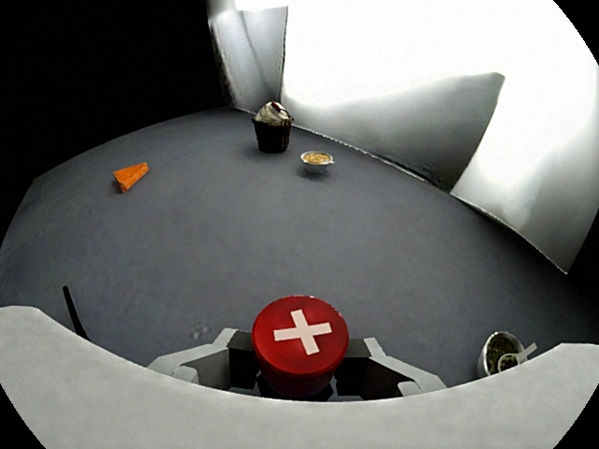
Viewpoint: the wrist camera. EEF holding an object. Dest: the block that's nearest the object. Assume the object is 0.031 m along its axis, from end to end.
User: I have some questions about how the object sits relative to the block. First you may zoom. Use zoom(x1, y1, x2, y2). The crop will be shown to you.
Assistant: zoom(230, 269, 410, 449)
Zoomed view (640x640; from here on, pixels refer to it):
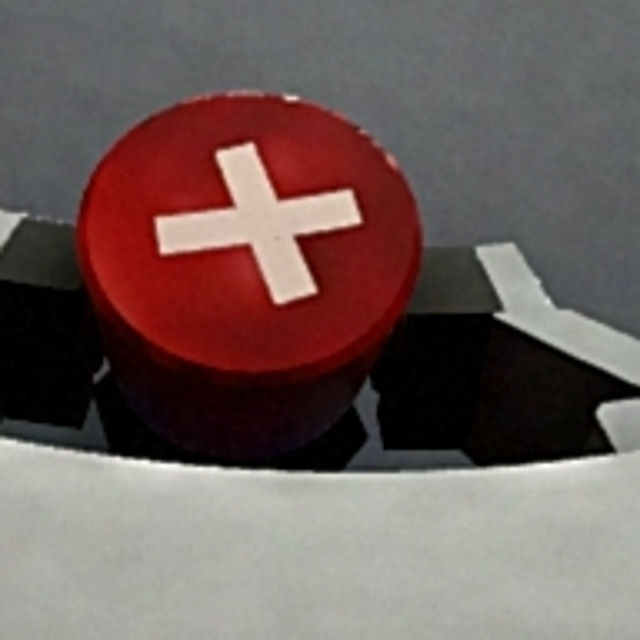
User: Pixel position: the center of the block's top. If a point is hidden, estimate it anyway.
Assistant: (229, 416)
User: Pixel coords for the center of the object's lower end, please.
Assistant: (239, 340)
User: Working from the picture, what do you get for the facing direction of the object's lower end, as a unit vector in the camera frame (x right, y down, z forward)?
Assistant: [-0.04, 0.82, 0.57]
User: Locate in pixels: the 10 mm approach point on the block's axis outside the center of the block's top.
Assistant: (230, 400)
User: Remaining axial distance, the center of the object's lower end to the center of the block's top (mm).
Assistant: Hard to tell from nearly end-on: roughly 0 to 6 mm. A side view would settle it.
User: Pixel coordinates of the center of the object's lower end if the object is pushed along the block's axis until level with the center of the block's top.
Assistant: (238, 345)
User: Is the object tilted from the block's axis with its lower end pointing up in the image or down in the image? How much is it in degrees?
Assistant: Down, 5°
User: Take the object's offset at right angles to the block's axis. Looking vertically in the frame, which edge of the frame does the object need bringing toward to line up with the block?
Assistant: The bottom edge
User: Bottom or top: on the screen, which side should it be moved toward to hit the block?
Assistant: bottom
